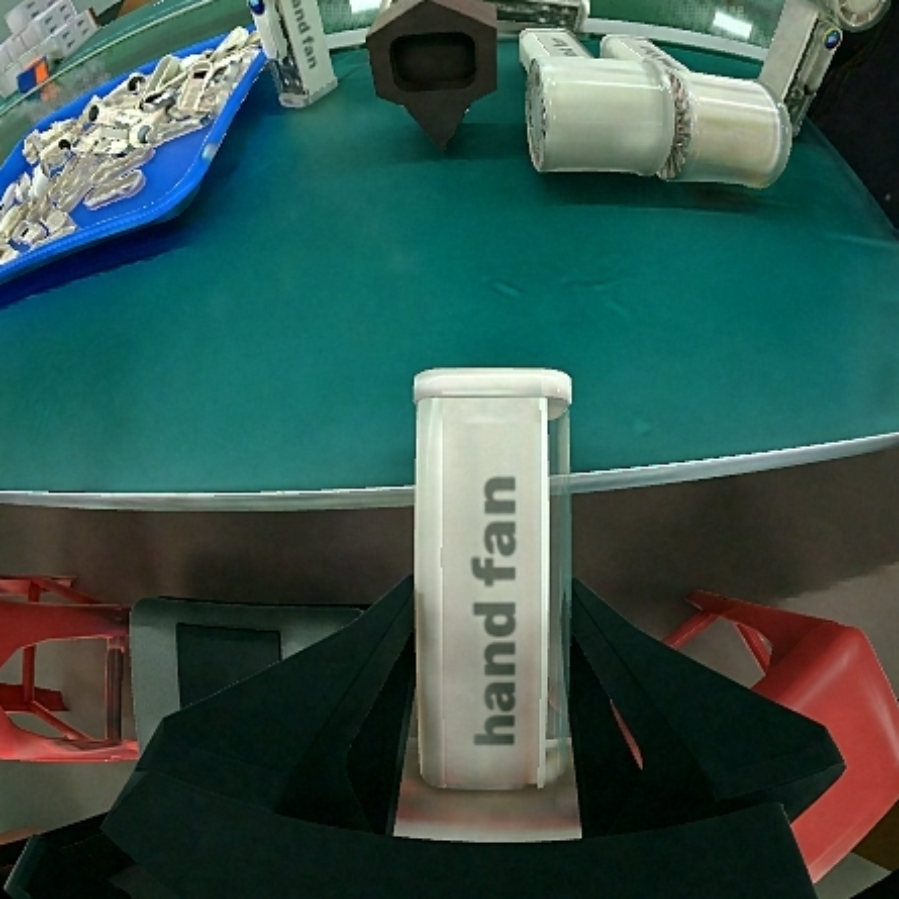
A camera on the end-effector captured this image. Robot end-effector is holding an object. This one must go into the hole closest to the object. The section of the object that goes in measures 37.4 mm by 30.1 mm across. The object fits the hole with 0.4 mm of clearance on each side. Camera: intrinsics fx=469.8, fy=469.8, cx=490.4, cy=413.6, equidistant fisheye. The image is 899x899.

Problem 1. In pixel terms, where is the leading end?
[492, 384]
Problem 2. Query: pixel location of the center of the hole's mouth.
[432, 62]
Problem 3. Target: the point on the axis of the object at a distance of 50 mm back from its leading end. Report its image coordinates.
[492, 586]
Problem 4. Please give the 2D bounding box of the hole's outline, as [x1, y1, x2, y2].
[388, 31, 476, 91]
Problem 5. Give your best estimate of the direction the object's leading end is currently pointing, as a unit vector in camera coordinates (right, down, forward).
[0.00, -0.98, 0.20]
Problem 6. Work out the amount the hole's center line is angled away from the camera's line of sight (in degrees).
24 deg
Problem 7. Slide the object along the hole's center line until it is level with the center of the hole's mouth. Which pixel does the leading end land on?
[490, 86]
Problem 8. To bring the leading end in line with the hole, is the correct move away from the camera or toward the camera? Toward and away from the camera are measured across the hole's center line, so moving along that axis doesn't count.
toward
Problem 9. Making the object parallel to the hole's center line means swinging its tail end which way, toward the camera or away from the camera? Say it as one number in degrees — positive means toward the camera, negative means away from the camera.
12
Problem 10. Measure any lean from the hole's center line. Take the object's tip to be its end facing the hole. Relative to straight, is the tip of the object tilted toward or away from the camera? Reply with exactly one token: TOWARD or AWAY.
TOWARD
